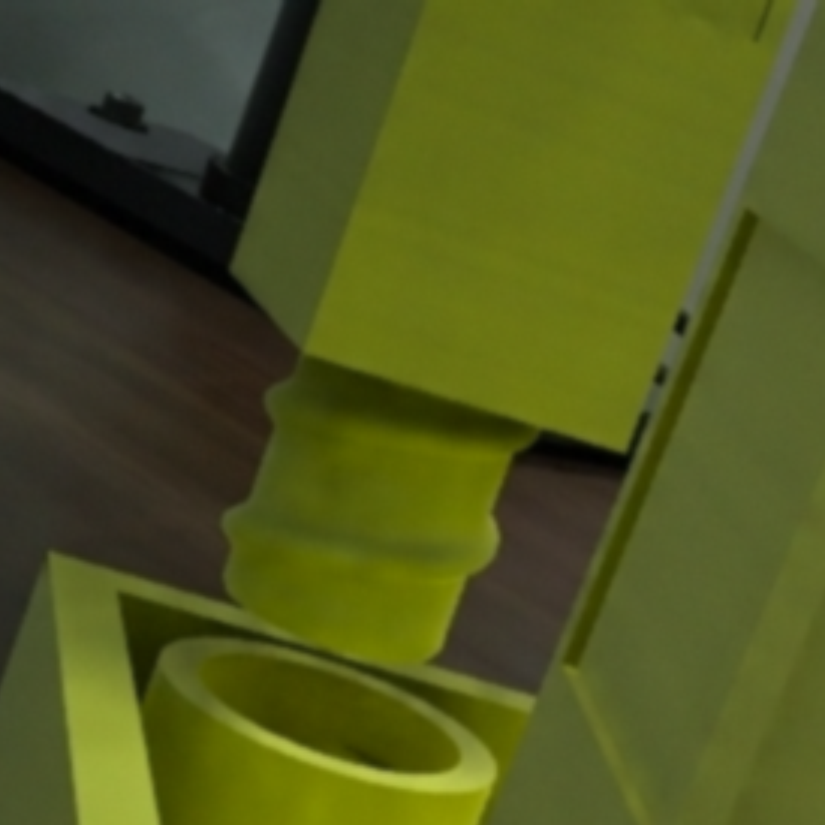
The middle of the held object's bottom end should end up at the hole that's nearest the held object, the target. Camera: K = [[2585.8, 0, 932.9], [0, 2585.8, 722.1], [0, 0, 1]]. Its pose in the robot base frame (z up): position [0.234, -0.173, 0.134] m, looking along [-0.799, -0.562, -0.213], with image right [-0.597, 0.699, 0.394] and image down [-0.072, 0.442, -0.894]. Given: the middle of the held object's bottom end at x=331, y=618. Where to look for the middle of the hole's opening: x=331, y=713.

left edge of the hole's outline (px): x=198, y=664
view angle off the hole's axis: 73°
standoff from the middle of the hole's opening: 7.8 mm
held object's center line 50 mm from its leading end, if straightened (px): x=528, y=101
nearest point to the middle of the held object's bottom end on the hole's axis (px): x=361, y=635
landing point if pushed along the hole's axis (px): x=302, y=695

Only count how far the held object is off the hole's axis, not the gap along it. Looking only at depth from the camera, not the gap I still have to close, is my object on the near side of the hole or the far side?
It's on the far side.

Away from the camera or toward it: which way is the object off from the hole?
away

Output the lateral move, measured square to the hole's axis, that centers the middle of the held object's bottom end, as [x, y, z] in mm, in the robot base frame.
[-1.0, 3.5, 0.0]

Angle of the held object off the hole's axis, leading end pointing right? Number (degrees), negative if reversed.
+1

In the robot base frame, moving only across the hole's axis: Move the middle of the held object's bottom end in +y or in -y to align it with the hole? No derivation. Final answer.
+y

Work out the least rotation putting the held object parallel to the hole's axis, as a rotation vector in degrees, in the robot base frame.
[-1, 0, 0]
